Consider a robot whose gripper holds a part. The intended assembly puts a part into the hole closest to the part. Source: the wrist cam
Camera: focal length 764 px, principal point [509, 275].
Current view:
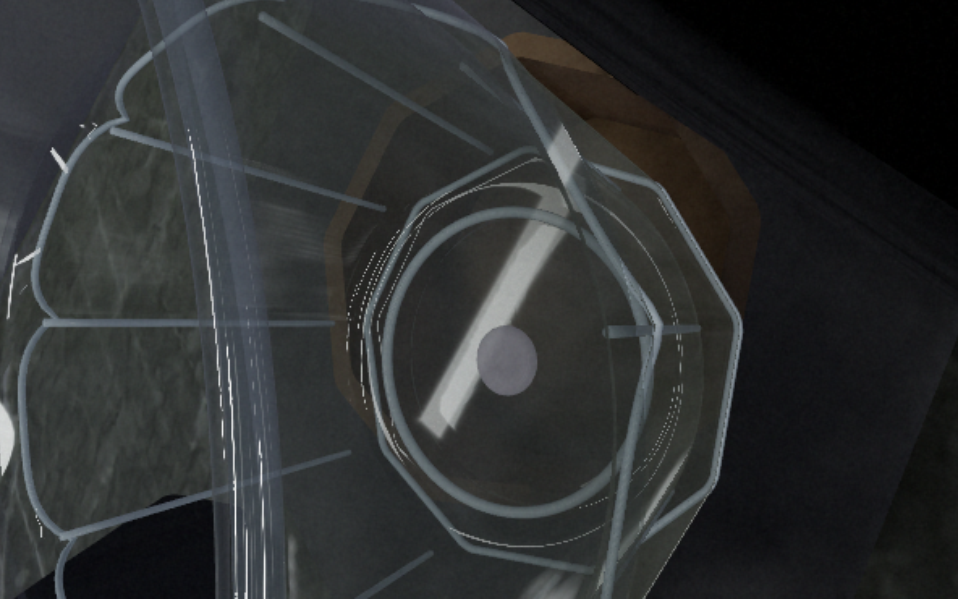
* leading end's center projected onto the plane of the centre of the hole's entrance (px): [549, 357]
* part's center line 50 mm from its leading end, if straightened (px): [295, 350]
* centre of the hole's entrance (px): [508, 269]

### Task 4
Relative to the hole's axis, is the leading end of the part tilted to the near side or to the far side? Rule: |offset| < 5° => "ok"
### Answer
ok
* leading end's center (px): [531, 357]

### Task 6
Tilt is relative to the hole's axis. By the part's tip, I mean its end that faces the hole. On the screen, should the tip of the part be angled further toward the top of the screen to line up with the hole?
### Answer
No

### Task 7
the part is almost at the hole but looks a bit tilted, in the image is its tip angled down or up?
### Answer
its tip is angled up.
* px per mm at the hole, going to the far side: 5.3

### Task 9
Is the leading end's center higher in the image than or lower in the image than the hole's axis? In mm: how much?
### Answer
lower, 13 mm
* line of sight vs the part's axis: 28°
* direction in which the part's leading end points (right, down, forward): [0.49, 0.03, 0.87]

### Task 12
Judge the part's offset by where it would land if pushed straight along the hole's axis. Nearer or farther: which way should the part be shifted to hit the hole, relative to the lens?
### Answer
Farther
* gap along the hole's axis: 6 mm
